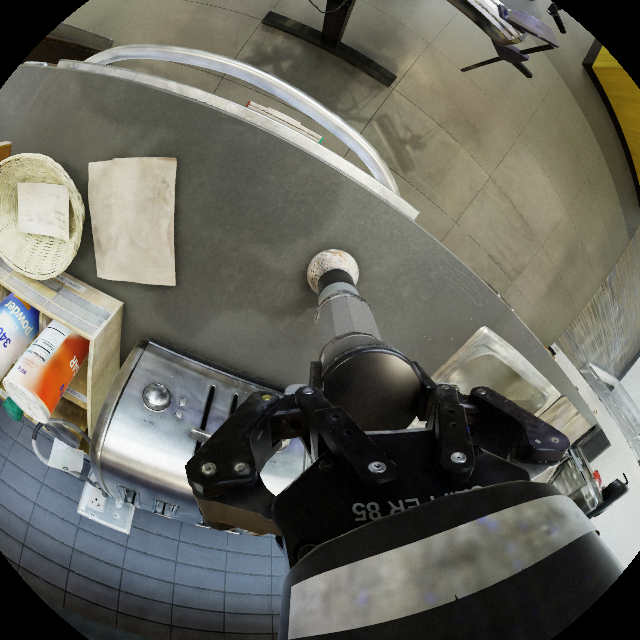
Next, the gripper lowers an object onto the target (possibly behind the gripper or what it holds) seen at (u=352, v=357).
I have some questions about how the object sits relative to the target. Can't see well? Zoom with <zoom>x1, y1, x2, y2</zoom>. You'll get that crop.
<zoom>280, 300, 440, 460</zoom>
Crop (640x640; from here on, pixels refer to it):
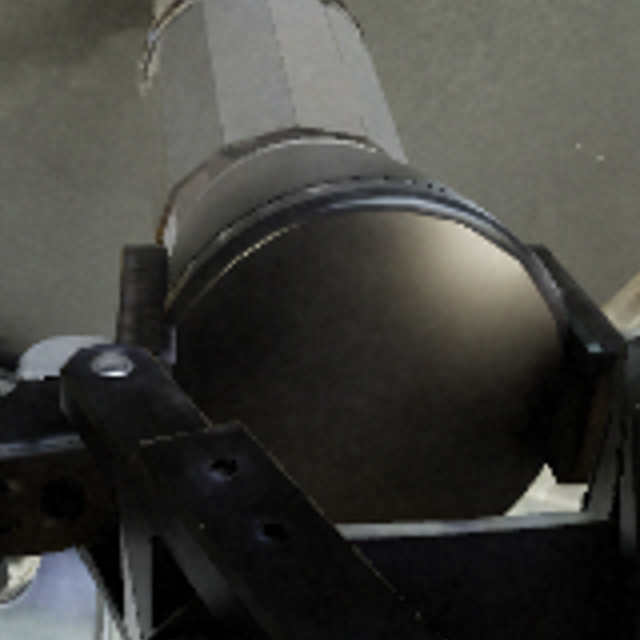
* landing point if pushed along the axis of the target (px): (300, 228)
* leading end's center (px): (311, 276)
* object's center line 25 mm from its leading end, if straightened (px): (335, 387)
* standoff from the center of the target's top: 12 mm
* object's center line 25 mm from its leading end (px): (333, 331)
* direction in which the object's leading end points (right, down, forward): [0.00, -0.17, 0.99]
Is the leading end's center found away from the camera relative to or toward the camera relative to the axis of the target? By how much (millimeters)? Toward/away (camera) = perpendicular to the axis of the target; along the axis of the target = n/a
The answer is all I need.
0 mm
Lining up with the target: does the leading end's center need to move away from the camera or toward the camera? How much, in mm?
0 mm
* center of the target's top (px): (290, 231)
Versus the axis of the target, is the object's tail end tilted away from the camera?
no
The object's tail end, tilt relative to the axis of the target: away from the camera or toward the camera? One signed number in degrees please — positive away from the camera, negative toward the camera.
-26
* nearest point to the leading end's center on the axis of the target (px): (300, 279)
